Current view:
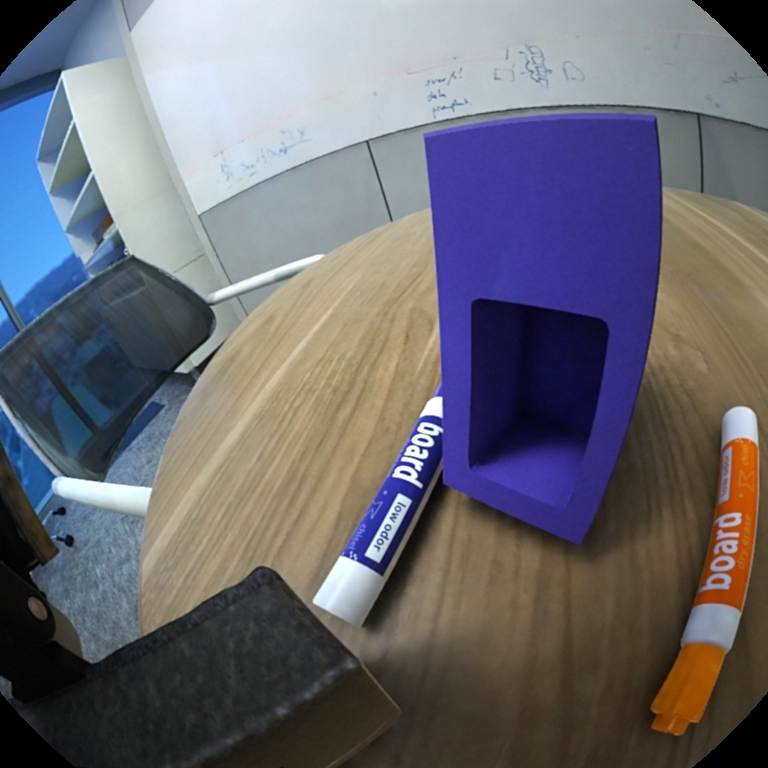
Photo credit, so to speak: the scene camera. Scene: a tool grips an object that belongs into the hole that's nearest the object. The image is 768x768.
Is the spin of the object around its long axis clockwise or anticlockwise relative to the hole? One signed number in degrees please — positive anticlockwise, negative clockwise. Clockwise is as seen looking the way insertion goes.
5
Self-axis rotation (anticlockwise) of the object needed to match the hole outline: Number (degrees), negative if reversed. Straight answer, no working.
-5
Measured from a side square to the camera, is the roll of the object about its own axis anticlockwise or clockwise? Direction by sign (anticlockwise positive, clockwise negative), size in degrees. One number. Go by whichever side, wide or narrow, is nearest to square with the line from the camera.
26
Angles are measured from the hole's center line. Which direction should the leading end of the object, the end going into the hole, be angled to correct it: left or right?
left
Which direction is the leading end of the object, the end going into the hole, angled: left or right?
right
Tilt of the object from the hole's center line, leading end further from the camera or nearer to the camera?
nearer
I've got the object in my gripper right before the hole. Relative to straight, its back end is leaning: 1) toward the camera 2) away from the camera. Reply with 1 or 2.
2
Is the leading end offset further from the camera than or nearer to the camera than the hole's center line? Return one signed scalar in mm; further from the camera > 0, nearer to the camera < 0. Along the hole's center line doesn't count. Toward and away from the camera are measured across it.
34.0
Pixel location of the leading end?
[344, 653]
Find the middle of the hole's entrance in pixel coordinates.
[527, 413]
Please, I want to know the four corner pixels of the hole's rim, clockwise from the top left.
[469, 296], [612, 320], [566, 511], [467, 470]
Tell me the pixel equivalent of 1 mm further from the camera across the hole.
3.3
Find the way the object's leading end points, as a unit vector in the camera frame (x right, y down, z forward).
[0.71, -0.40, 0.58]
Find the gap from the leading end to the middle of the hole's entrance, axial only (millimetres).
61.4
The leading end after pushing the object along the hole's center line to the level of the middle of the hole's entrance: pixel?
[492, 499]
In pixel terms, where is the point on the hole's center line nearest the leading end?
[329, 615]
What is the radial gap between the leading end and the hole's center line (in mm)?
34.7
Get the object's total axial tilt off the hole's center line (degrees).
3
